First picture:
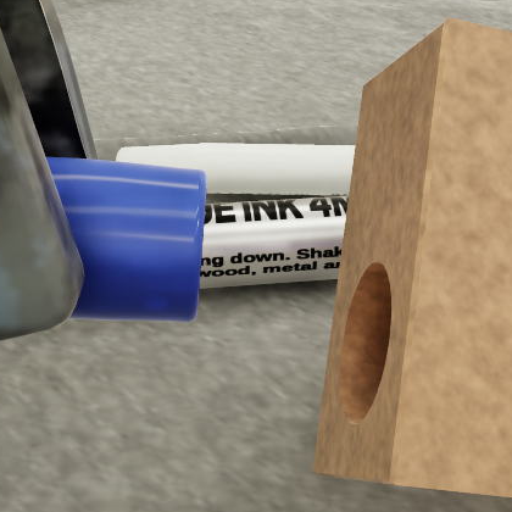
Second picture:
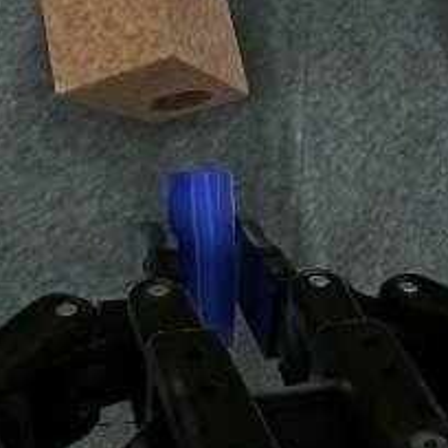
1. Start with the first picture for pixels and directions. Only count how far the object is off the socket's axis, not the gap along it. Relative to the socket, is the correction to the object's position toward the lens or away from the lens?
Away from the lens

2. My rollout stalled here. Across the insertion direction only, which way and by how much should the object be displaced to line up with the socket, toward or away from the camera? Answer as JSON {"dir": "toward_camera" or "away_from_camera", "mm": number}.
{"dir": "away_from_camera", "mm": 3.8}

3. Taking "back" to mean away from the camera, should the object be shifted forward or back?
back

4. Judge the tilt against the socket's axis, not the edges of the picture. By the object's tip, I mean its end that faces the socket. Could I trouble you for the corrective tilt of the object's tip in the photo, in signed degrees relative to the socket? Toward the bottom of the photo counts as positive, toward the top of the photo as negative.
+6°

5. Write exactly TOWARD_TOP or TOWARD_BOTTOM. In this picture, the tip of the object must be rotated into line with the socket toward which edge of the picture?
TOWARD_BOTTOM

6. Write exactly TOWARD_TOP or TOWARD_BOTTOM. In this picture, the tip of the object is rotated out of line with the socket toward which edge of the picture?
TOWARD_TOP

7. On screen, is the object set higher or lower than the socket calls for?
higher

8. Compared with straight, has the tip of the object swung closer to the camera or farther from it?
closer

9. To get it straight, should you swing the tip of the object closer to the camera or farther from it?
farther
